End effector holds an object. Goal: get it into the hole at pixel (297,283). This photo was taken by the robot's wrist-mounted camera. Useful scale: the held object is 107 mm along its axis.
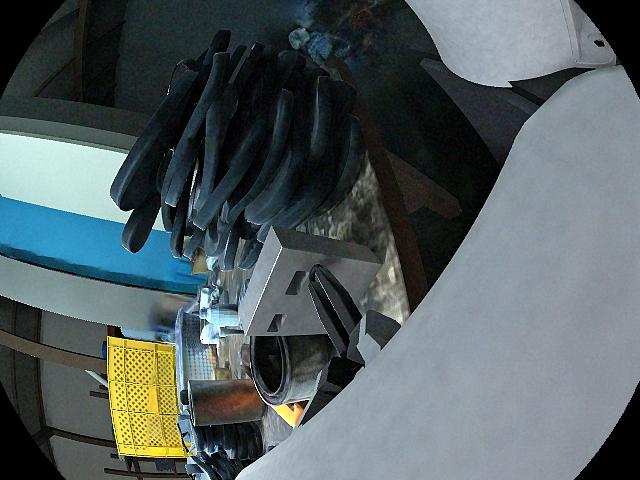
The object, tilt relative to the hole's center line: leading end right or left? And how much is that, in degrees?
2 degrees right

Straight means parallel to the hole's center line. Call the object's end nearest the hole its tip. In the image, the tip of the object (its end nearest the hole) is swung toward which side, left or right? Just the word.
right

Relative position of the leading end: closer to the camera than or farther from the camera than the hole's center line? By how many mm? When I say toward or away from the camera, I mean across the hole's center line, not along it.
7 mm closer

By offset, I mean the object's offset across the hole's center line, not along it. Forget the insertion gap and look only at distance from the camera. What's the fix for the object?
Move it away from the camera.

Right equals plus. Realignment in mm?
-14 mm

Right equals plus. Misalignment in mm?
14 mm

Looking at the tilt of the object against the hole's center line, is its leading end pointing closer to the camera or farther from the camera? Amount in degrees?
3 degrees farther

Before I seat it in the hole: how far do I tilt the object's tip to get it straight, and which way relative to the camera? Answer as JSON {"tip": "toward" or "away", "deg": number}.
{"tip": "toward", "deg": 3}
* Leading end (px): (312, 268)
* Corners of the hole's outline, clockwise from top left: (296, 270), (310, 272), (297, 295), (284, 294)
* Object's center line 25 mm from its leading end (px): (327, 294)
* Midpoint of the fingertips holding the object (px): (357, 347)
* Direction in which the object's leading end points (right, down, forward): [-0.36, -0.51, 0.78]
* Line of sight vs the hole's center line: 48 degrees
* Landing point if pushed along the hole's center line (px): (311, 267)
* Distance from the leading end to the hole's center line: 15 mm
